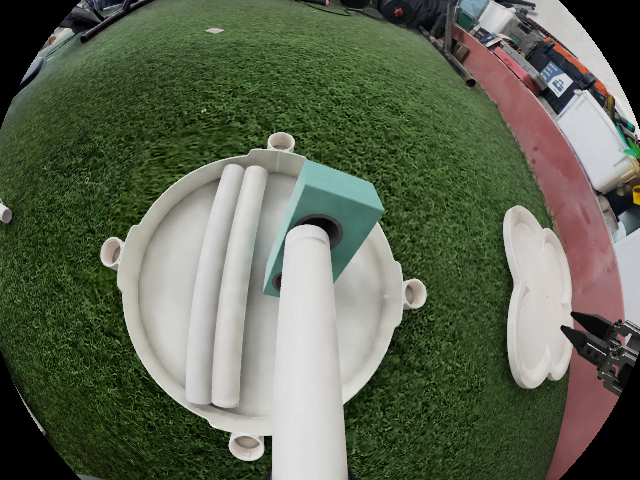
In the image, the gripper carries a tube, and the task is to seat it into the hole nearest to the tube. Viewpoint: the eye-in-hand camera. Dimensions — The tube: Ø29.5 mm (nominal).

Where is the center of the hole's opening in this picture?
(317, 234)
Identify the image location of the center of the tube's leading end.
(307, 241)
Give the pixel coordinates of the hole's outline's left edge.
(296, 235)
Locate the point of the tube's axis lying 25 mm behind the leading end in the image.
(307, 269)
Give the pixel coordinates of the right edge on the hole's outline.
(338, 234)
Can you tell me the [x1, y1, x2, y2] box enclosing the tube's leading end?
[285, 224, 329, 256]
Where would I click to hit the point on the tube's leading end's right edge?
(329, 240)
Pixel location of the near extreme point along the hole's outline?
(317, 217)
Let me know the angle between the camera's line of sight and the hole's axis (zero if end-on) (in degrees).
41 degrees
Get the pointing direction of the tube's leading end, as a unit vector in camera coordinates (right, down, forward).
[-0.03, -0.67, 0.74]
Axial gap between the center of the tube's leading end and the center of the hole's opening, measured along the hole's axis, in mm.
7.0 mm
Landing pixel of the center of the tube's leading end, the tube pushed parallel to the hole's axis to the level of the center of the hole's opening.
(307, 234)
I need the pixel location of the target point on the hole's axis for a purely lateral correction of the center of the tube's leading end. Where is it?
(317, 241)
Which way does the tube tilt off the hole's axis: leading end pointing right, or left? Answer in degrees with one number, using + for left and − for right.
-1
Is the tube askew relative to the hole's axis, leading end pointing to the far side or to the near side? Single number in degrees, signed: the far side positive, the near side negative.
0
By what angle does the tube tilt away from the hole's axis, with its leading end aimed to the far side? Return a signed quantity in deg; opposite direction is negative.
0
